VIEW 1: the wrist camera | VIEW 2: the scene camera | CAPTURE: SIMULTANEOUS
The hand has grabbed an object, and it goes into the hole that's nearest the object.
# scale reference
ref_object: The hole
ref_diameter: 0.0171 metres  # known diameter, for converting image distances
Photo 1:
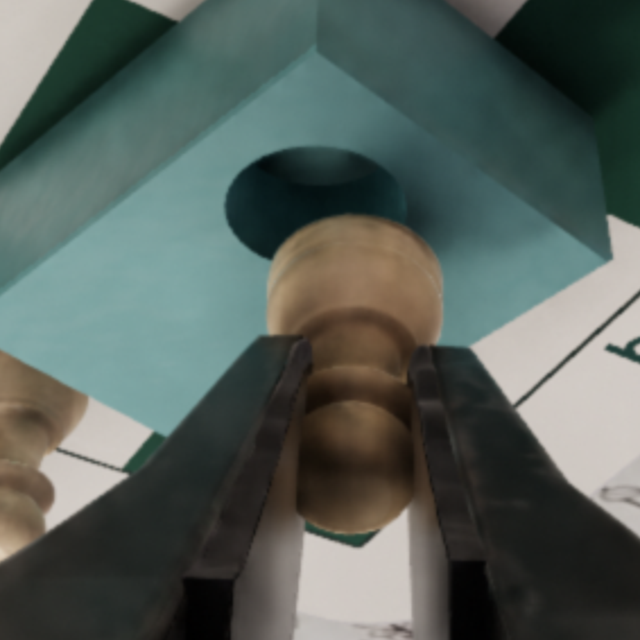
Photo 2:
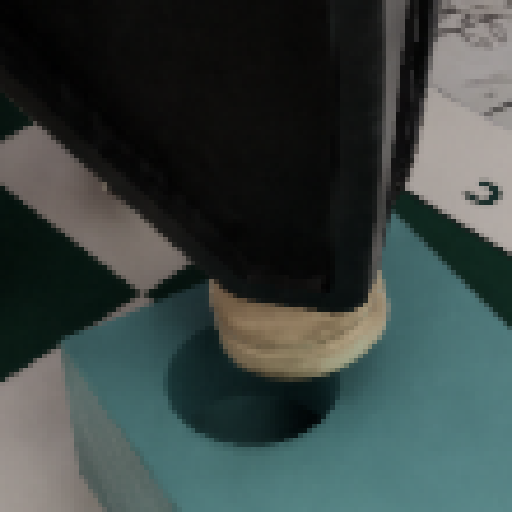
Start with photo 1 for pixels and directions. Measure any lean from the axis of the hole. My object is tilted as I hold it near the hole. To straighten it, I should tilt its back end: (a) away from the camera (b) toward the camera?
a
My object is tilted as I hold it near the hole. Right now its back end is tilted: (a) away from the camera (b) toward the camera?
b
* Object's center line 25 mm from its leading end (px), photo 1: [349, 478]
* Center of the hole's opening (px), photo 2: [252, 379]
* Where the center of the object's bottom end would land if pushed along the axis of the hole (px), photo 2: [303, 359]
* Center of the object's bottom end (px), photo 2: [303, 321]
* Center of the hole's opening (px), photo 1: [315, 210]
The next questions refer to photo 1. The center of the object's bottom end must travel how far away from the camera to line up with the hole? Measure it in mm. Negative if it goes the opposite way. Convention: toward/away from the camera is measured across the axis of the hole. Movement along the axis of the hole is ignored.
-4
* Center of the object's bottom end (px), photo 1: [355, 281]
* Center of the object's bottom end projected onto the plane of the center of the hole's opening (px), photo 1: [355, 239]
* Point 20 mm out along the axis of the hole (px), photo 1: [310, 382]
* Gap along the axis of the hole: 5 mm
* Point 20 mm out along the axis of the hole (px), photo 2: [248, 222]
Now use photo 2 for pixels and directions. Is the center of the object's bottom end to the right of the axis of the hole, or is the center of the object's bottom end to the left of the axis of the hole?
Right
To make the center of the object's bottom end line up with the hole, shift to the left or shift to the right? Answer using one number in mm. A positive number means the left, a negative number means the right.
5
